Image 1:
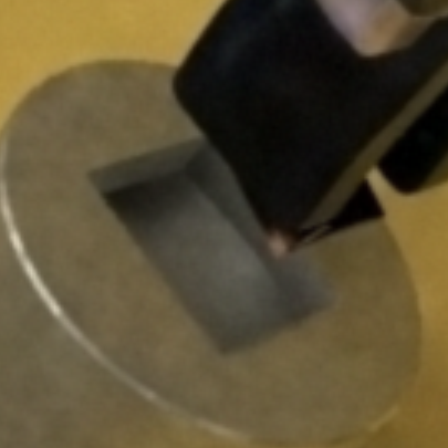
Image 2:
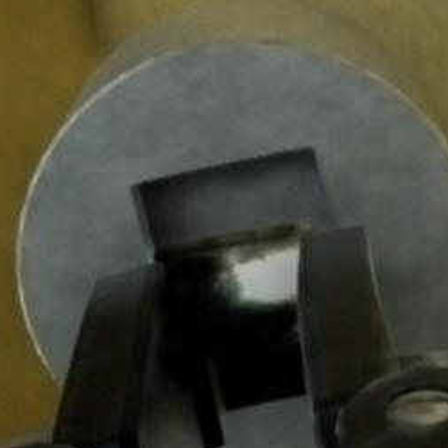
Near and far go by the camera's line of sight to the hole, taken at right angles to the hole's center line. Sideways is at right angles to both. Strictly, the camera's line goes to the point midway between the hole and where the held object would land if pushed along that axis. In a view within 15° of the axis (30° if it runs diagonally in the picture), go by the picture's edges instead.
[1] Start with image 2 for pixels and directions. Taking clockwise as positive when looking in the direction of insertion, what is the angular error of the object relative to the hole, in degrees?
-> 2°
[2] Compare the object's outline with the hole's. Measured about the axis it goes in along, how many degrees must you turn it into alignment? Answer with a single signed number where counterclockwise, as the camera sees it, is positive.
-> +2 degrees
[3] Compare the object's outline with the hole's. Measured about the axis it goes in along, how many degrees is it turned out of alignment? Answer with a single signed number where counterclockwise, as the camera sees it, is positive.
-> -2 degrees
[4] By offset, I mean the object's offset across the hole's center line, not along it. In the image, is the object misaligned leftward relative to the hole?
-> No
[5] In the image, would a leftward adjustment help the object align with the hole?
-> Yes
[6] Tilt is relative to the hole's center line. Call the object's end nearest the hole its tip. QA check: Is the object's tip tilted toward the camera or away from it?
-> The tip is tilted 11° toward the camera.
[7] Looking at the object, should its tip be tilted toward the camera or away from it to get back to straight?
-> away
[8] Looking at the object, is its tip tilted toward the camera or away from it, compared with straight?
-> toward
